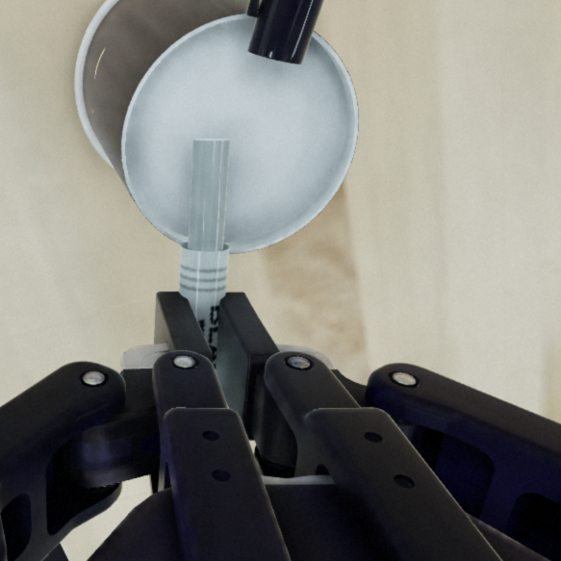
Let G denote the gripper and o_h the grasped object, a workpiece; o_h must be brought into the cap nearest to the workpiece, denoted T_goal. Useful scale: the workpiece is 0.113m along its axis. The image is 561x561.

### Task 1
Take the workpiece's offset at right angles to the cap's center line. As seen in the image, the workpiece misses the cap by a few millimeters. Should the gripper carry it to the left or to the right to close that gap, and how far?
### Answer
To the right, 8.4 mm
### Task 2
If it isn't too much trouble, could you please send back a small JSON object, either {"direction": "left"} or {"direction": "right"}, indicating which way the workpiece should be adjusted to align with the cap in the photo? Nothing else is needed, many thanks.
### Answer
{"direction": "right"}
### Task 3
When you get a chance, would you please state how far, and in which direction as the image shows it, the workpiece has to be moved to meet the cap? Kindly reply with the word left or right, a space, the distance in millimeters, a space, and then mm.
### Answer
right 8.4 mm
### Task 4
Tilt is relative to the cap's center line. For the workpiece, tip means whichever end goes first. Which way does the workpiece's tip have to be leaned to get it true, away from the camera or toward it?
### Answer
Toward
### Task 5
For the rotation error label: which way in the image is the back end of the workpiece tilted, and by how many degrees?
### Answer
Right, 14°
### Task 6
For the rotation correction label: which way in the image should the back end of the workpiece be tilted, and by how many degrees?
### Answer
Left, 14°
